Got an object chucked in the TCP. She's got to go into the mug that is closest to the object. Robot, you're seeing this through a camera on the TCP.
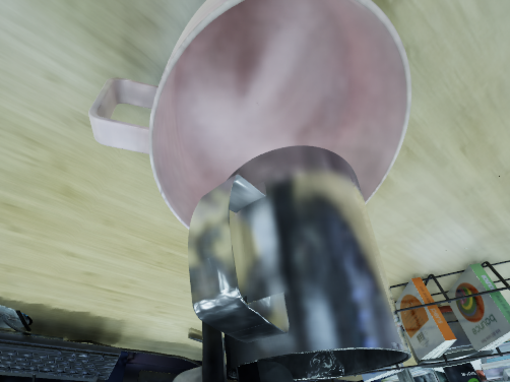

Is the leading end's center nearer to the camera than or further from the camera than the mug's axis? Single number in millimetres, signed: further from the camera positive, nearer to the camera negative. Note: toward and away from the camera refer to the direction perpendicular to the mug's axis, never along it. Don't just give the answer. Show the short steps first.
Leading end at x=282, y=211, mug at x=274, y=172
Gap along the axis ≈ 11.7 mm
Pushed straight in, it lands at x=279, y=198
Its miss has a component of 25.7 px further from the camera
Scale that way ≈ 1.59 px/mm
Offset = 25.7 / 1.59 = 16.2 mm
So: 16.2

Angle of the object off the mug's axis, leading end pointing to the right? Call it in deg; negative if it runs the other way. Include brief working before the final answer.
Leading end at x=282, y=211
50 mm back along its center line: x=297, y=292
If it were straight, that would be at x=300, y=285
The difference has a component of 4.4 px to the left
At about 2.3 px/mm, that's 4.4 / 2.3 = 1.9 mm
Its rear end leans asin(1.9 / 50) = 2° that way, so its leading end points to the right
So: 2

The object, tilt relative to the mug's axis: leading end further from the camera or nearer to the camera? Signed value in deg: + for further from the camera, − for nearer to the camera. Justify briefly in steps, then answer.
If it were straight, the object would be seen about 40° from end-on
It's seen about 47° from end-on
Its rear end leans 47 - 40 = 7° further from the camera, so its leading end points nearer to the camera
So: -7
